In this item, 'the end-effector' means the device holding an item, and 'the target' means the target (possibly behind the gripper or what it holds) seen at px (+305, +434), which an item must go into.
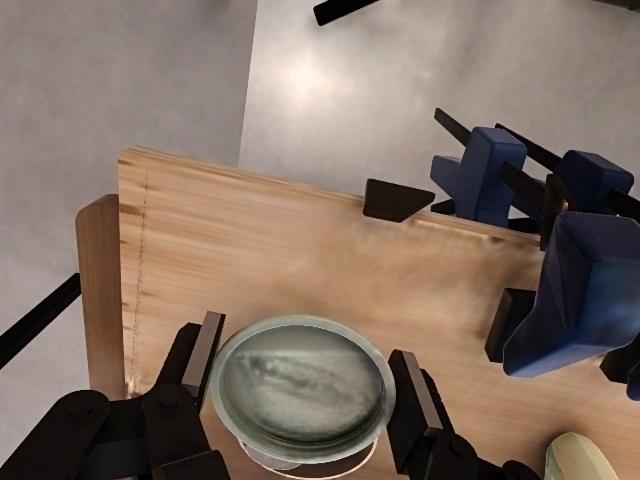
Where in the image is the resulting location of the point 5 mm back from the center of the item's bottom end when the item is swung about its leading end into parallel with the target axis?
(302, 390)
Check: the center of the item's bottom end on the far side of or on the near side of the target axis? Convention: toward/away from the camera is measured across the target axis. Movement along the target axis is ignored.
Near side
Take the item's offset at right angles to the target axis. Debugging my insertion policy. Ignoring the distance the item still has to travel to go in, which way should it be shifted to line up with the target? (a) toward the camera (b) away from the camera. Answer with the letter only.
b
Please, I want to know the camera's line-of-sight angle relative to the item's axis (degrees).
42°
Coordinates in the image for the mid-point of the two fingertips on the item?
(306, 352)
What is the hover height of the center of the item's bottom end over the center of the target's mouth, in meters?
0.0082 m
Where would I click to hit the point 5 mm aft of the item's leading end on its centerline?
(302, 389)
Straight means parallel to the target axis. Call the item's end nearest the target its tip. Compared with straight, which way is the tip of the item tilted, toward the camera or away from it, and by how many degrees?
Away from the camera, 4°
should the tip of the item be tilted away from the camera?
no
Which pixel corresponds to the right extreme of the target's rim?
(374, 443)
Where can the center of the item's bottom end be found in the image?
(303, 380)
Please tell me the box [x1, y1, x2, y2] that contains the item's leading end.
[228, 314, 380, 436]
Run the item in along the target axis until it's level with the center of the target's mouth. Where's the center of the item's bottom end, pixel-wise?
(305, 364)
